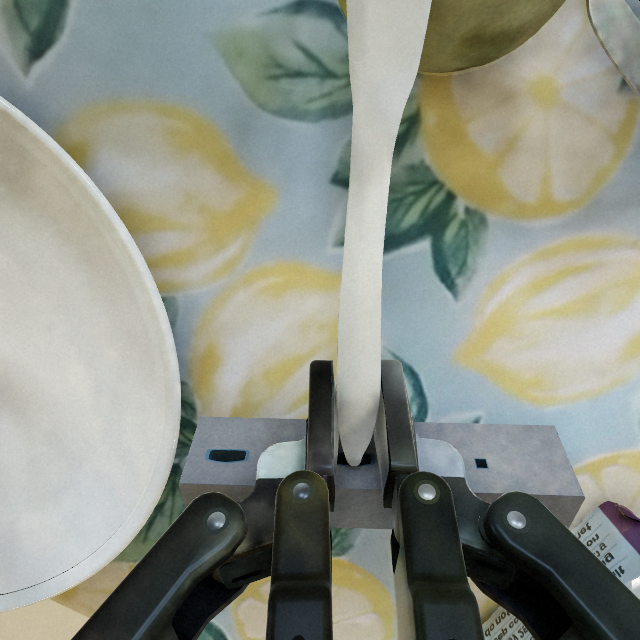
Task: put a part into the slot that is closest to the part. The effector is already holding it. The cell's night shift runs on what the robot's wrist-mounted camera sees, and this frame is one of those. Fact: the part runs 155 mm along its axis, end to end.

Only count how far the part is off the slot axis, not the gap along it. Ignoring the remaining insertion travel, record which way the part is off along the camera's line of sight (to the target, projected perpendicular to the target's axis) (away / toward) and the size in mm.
Toward, 3 mm
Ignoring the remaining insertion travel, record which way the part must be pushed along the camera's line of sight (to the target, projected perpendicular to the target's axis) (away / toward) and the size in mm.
Away, 3 mm
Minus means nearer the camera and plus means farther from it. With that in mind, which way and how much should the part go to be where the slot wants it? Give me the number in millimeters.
+3 mm
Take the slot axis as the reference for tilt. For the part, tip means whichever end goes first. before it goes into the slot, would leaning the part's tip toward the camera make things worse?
yes
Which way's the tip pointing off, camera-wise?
Toward the camera.
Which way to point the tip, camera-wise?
Away from the camera.
